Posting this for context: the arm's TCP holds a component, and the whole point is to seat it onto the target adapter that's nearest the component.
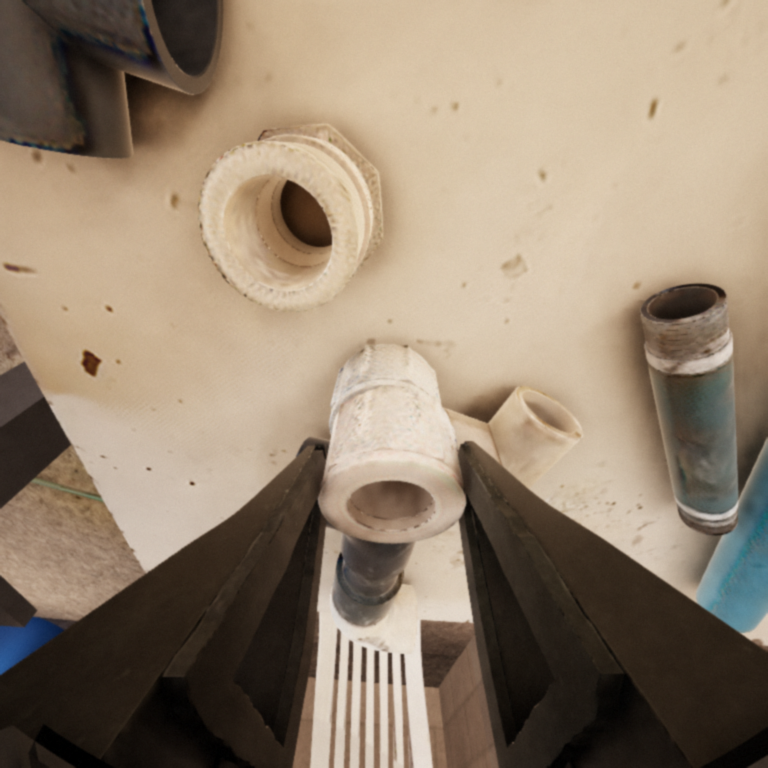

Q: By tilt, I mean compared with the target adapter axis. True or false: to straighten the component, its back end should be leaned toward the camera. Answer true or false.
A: true

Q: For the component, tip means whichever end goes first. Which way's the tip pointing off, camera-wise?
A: Toward the camera.

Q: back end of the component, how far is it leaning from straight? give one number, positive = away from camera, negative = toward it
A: +3°

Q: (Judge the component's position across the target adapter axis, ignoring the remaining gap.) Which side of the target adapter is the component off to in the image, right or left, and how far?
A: Right, 2 mm

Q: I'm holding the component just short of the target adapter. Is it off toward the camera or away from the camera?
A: It's off toward the camera.

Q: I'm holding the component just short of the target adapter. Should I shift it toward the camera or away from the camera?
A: I should shift it away from the camera.
